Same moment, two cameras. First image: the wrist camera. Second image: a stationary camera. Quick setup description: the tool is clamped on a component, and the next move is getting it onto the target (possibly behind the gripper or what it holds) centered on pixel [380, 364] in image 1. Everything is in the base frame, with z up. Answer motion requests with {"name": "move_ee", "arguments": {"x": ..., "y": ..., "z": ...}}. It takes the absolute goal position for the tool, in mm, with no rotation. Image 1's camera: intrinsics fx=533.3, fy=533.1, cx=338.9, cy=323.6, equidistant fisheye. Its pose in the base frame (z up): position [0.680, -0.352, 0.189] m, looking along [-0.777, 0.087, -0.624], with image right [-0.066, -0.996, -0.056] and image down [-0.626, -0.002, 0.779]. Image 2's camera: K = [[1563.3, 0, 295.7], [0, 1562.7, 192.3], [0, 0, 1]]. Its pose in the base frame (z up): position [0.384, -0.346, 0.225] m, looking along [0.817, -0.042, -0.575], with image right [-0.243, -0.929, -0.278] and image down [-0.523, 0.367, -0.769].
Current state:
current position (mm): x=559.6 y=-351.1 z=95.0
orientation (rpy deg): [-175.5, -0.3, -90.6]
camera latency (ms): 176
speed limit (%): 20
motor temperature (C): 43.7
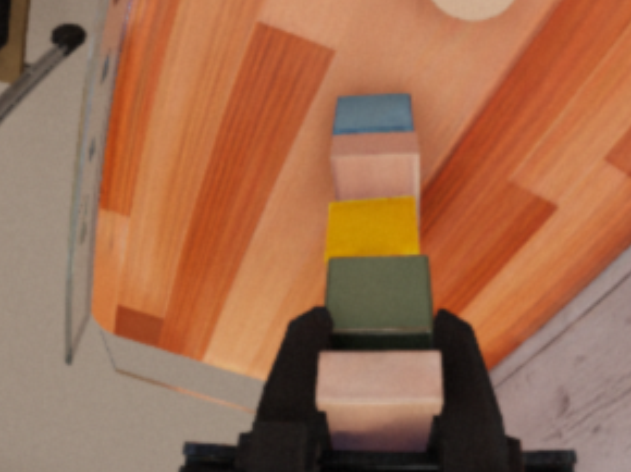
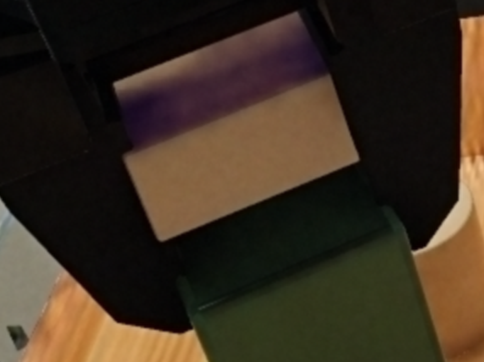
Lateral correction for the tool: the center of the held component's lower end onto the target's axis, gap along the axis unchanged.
{"name": "move_ee", "arguments": {"x": 554.9, "y": -350.7, "z": 95.0}}

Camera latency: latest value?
176 ms

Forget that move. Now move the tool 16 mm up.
{"name": "move_ee", "arguments": {"x": 559.6, "y": -351.1, "z": 111.0}}
